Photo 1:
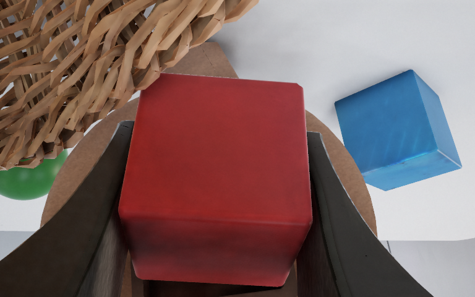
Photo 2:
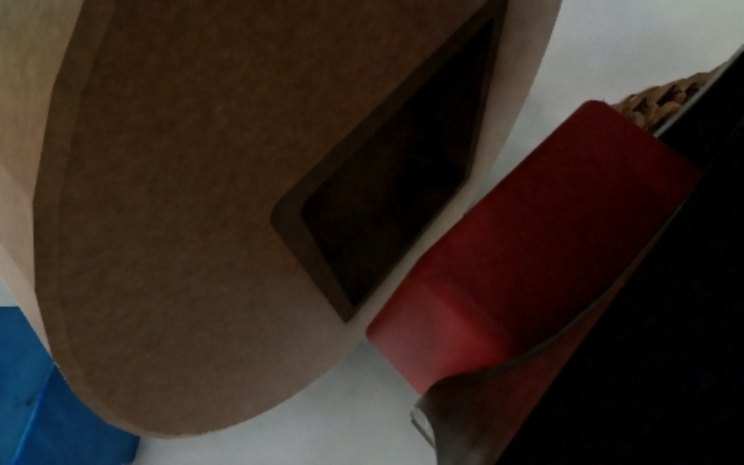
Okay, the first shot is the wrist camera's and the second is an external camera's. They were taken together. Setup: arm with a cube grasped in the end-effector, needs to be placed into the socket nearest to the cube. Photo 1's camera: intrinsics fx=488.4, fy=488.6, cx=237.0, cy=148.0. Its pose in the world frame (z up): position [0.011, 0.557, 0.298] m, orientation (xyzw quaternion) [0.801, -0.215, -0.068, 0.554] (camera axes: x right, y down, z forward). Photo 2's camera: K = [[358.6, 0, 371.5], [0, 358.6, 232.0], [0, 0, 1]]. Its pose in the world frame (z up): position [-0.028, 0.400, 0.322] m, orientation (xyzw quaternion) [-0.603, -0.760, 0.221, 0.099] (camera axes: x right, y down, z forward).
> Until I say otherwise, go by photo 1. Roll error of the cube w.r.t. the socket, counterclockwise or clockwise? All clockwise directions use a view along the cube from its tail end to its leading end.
Clockwise

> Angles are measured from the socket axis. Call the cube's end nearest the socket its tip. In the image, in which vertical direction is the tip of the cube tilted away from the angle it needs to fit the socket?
Down

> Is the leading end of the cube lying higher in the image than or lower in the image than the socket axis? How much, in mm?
Lower, 0.1 mm

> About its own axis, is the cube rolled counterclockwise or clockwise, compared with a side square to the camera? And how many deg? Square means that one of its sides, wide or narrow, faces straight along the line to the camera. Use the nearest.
Counterclockwise, 2 degrees

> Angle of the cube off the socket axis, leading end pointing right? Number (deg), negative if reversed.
-4

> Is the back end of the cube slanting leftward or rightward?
It slants rightward.
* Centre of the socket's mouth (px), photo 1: (208,227)
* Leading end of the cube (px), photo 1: (214,218)
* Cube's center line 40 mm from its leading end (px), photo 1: (220,155)
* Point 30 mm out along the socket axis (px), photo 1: (204,206)
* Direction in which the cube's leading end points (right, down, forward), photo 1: [-0.08, 0.57, 0.81]
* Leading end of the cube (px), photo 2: (459,230)
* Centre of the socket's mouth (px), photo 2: (411,189)
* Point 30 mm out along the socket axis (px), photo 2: (532,263)
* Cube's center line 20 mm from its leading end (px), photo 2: (534,300)
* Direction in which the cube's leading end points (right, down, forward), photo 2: [-0.69, -0.69, 0.21]
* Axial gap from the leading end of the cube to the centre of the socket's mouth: 14.8 mm
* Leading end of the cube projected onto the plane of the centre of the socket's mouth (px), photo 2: (404,196)
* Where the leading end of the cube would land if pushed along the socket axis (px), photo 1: (215,227)

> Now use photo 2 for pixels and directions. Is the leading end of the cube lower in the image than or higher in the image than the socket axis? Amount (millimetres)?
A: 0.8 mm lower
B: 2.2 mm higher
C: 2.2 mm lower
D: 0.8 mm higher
C

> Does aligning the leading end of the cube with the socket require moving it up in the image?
Yes

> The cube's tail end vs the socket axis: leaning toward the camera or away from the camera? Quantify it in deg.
Away, 8 degrees

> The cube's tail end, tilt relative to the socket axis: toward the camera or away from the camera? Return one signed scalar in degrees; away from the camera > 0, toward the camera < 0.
+8
